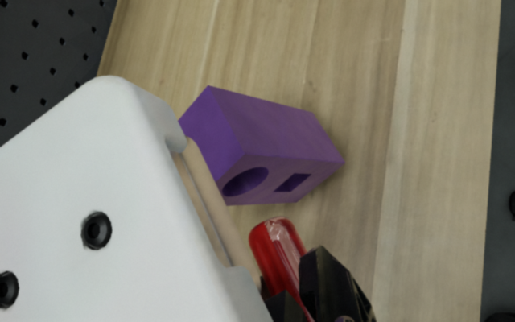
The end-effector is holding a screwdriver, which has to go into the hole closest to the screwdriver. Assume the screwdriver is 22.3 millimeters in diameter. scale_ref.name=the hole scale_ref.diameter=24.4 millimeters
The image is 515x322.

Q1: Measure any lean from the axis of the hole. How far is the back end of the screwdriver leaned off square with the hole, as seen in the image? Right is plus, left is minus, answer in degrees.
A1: -3°
